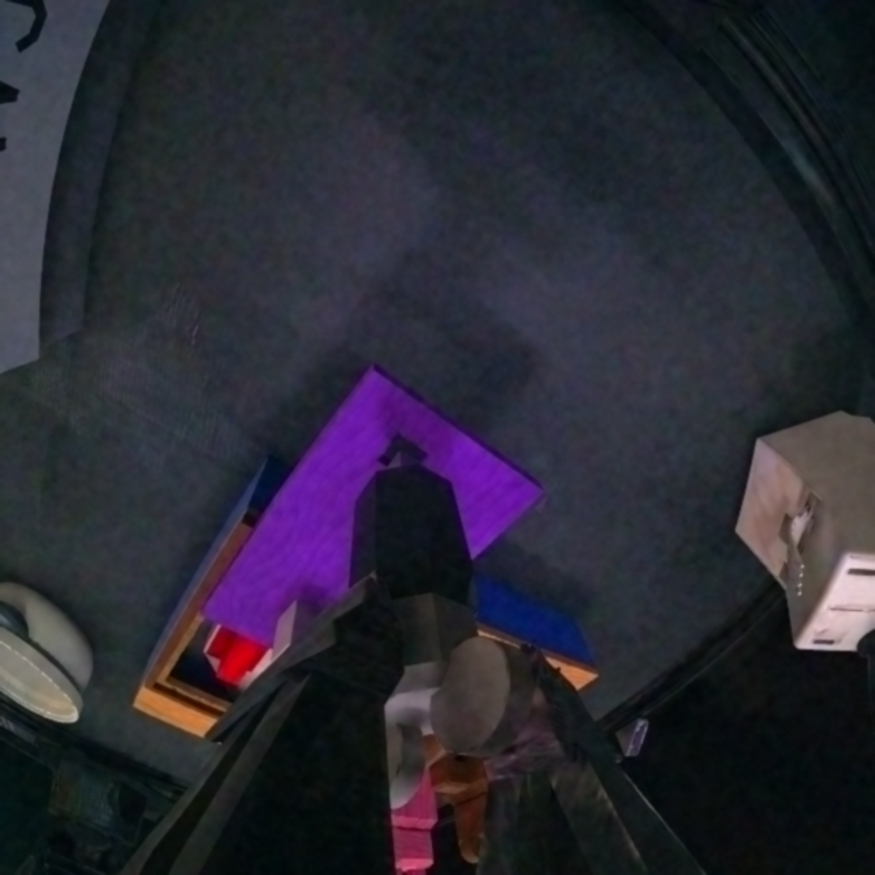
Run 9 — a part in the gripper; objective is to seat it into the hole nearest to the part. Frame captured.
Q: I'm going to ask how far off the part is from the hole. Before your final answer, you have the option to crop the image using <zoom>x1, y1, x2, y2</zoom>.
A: <zoom>350, 400, 490, 540</zoom>
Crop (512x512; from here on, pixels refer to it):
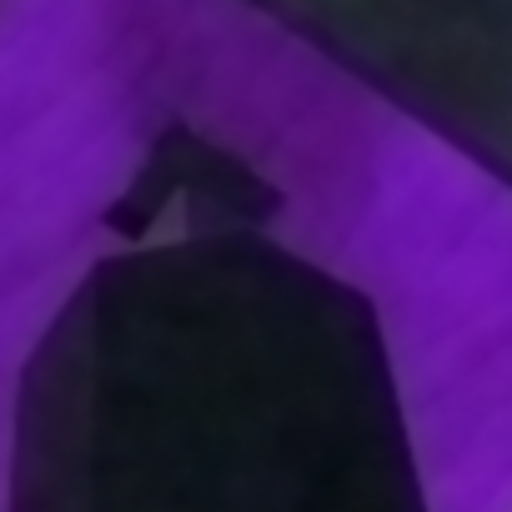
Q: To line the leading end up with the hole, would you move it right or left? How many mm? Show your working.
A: Leading end at (196, 233), hole at (193, 208)
Gap along the axis ≈ 1.1 mm
Pushed straight in, it lands at (195, 227)
Its miss has a component of 0.6 px right
Scale that way ≈ 11.58 px/mm
Offset = 0.6 / 11.58 = 0.1 mm
Answer: 0.1 mm left
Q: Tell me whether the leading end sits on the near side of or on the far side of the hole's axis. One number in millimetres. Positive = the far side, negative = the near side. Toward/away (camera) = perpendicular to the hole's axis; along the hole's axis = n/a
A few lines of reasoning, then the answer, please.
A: Leading end at (196, 233), hole at (193, 208)
Gap along the axis ≈ 1.1 mm
Pushed straight in, it lands at (195, 227)
Its miss has a component of 19.0 px to the far side
Scale that way ≈ 10.0 px/mm
Offset = 19.0 / 10.0 = 1.9 mm
Answer: 1.9
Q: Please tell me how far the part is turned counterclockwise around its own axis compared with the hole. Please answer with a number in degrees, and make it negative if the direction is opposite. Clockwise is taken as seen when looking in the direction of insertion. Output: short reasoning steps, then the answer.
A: Across its leading end, its midline runs from (156, 211) to (235, 255)
Matched to the hole, that would run from (158, 209) to (233, 258)
So it's rolled about 4° counterclockwise
Answer: 4
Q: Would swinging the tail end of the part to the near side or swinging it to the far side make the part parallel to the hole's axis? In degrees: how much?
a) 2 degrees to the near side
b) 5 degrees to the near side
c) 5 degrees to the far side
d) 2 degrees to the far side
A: d
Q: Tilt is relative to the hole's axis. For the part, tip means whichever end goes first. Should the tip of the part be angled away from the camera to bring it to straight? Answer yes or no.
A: no
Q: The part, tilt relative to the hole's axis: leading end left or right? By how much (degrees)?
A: 0 degrees
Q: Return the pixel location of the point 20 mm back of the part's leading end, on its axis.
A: (207, 362)
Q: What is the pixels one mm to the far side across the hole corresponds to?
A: 10.1
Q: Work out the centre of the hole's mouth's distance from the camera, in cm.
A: 14.2 cm
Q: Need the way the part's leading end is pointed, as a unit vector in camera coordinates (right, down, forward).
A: [-0.11, -0.43, 0.90]
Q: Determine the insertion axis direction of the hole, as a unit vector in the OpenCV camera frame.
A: [-0.11, -0.46, 0.88]
